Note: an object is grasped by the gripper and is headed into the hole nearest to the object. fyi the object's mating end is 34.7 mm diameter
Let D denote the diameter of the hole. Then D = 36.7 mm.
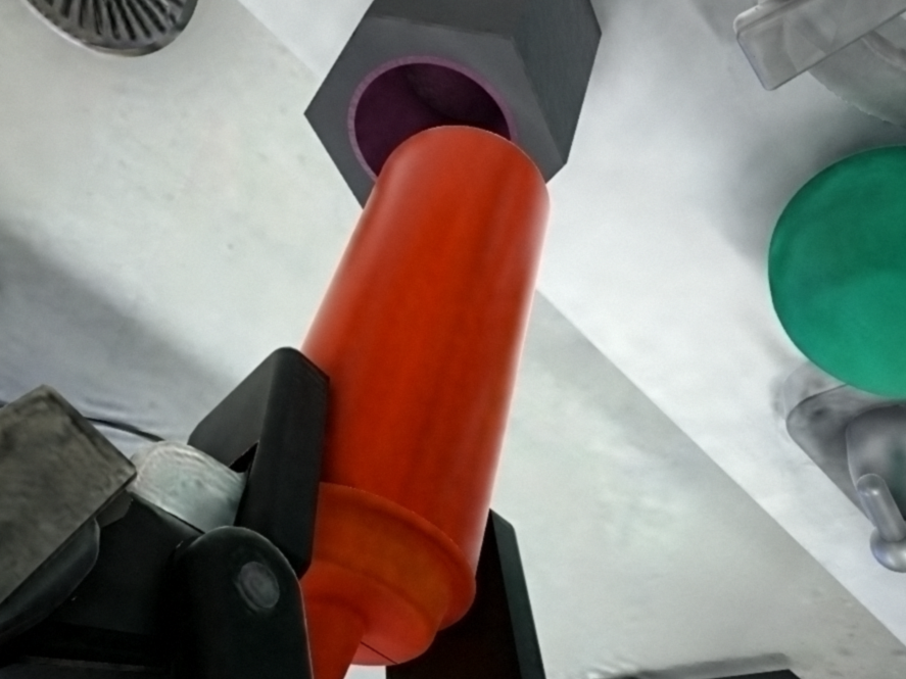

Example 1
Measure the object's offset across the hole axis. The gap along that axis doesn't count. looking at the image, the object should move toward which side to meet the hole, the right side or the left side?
the left side

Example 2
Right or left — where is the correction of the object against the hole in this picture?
Left

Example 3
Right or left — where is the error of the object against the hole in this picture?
Right

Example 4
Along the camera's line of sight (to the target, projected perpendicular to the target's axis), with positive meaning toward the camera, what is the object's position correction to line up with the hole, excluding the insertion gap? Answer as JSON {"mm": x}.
{"mm": -9.3}

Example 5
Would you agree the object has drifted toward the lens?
Yes

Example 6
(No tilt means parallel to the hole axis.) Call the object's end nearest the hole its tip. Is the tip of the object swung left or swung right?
It's swung left.

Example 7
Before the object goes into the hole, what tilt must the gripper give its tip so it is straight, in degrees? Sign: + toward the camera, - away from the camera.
+3°
